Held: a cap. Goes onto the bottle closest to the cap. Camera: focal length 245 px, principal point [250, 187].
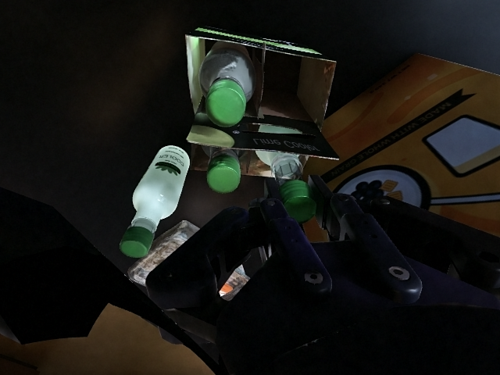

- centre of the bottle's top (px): [290, 183]
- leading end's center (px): [293, 194]
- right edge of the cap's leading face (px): [311, 189]
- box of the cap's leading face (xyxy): [274, 179, 311, 208]
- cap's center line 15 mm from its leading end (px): [297, 208]
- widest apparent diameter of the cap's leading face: 37 px
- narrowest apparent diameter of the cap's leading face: 28 px
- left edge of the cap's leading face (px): [275, 199]
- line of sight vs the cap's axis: 40°
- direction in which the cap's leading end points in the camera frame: [-0.06, -0.60, 0.80]
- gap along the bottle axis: 18 mm
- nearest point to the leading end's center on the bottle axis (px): [294, 198]
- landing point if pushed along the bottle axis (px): [288, 179]

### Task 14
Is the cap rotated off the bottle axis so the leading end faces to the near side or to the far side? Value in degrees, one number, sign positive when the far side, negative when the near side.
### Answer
-1

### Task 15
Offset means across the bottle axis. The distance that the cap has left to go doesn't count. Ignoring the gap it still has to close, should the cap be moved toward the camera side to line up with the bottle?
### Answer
No

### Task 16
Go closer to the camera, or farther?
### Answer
Farther.
